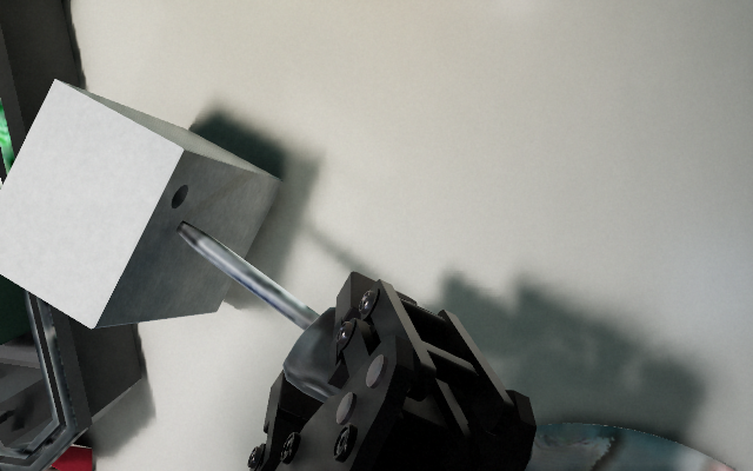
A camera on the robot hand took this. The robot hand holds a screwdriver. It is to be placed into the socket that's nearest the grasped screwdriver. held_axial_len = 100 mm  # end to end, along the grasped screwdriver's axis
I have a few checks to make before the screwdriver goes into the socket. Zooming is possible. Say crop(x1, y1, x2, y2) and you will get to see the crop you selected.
crop(160, 160, 320, 320)
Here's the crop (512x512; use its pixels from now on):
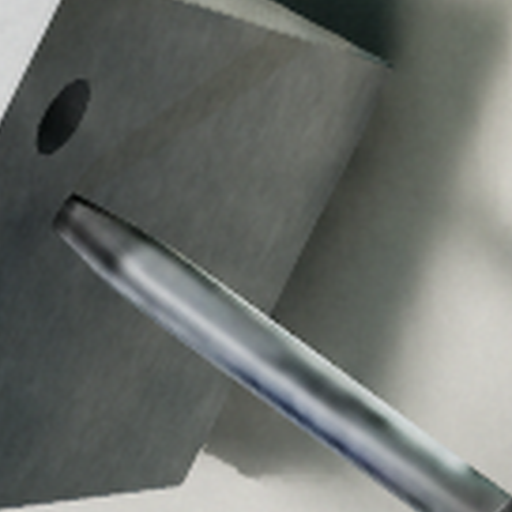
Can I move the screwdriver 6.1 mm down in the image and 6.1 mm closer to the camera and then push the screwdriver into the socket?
No. That move goes the wrong way. Swing the screwdriver's back end 8 deg up in the image and 6 deg closer to the camera, pivoting on its leading end. Shift the screwdriver 6.1 mm up in the image and 6.1 mm closer to the camera. Then push it straight in.
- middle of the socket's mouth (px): [63, 116]
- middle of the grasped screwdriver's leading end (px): [62, 210]
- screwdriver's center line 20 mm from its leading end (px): [269, 370]
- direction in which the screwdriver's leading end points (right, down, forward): [-0.79, -0.60, 0.09]
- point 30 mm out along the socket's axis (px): [407, 307]
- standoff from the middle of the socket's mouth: 1.1 mm
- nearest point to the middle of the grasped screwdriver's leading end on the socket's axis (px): [75, 123]
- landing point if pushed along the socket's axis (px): [50, 203]
